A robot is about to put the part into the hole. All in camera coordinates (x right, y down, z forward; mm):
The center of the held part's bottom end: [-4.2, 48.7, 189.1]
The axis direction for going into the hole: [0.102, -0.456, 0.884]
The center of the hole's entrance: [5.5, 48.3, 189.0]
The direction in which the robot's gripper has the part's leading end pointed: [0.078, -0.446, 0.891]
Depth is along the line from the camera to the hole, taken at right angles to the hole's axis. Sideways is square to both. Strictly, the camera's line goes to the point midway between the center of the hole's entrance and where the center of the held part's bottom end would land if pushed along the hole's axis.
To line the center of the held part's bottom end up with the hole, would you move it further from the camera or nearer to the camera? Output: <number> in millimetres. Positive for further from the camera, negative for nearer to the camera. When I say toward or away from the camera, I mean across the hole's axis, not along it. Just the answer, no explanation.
-1.4
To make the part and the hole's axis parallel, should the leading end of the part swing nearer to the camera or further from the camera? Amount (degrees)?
0.8° nearer
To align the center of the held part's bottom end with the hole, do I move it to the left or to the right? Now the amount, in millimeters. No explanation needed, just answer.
9.5 mm right
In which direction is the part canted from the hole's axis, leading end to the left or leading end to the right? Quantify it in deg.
1.3° left
